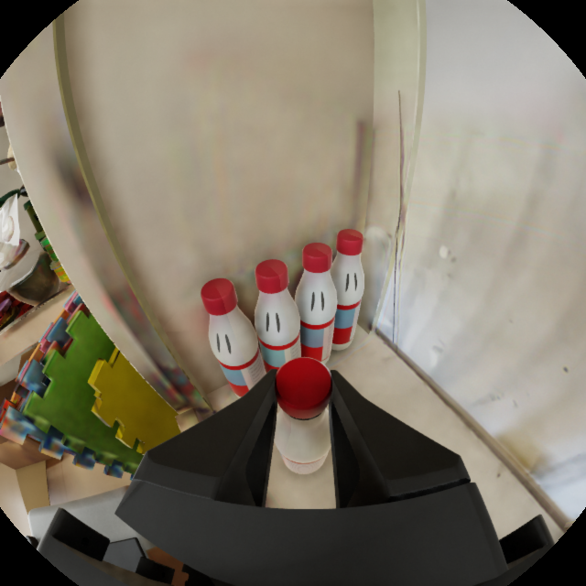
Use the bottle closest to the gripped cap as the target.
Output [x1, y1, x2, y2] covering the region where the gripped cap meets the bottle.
[270, 340, 370, 440]
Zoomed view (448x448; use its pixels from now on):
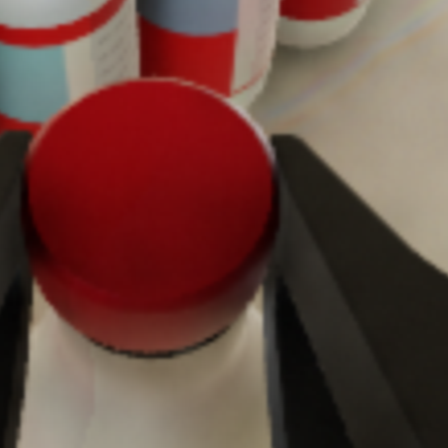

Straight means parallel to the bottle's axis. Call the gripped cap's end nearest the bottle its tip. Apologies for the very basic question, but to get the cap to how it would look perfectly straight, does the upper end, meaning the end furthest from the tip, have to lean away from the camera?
Yes

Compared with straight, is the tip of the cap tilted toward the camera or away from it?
The tip is tilted 5.2° away from the camera.

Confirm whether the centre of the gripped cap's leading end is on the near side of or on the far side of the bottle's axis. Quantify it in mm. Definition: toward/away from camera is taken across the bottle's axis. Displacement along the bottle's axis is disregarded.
2.1 mm to the far side

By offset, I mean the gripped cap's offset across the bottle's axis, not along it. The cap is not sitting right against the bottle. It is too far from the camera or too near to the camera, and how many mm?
Too far from the camera, by 2.1 mm.

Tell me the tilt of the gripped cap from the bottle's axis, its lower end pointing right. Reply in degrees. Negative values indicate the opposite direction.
-0.5

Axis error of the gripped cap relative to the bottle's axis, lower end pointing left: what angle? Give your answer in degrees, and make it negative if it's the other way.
0.5
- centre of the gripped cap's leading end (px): (149, 237)
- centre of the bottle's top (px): (152, 265)
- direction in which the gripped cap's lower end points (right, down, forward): [0.03, 0.68, 0.73]
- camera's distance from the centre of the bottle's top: 11.9 cm
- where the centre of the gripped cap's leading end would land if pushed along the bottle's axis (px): (149, 247)
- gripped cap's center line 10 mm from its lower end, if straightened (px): (149, 193)
